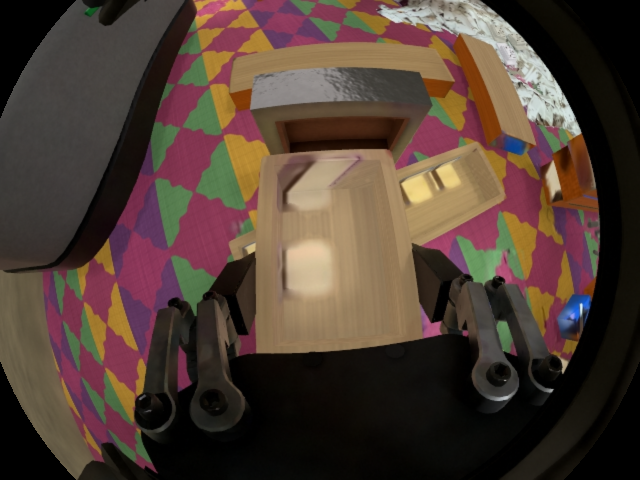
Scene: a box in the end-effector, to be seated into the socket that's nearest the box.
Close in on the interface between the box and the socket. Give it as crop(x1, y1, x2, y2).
crop(140, 60, 520, 440)
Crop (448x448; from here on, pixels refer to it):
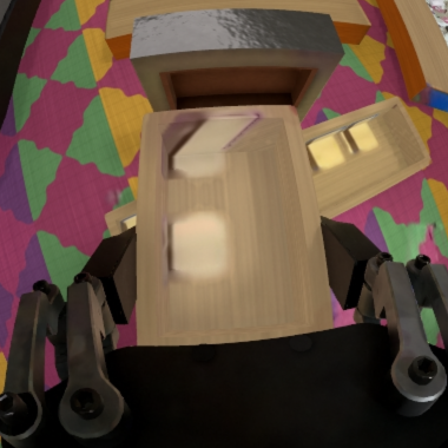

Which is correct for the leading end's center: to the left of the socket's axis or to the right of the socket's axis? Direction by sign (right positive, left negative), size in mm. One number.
-12.4

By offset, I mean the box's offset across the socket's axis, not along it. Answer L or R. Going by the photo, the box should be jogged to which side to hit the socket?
R

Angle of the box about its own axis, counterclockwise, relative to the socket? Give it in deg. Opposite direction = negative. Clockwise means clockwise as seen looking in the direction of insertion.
0

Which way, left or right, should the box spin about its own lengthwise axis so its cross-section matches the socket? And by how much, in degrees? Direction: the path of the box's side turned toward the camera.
0°

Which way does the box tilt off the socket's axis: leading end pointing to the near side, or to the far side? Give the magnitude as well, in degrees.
far side, 11°

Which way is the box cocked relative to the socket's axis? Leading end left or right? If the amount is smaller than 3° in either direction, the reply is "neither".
neither

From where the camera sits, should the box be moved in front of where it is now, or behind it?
behind

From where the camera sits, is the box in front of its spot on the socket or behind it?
in front
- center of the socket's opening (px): [238, 89]
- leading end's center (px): [220, 129]
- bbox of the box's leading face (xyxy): [143, 104, 294, 153]
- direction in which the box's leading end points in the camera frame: [-0.05, -0.95, 0.32]
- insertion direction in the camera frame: [-0.06, -0.99, 0.13]

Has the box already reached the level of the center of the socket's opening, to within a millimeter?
no
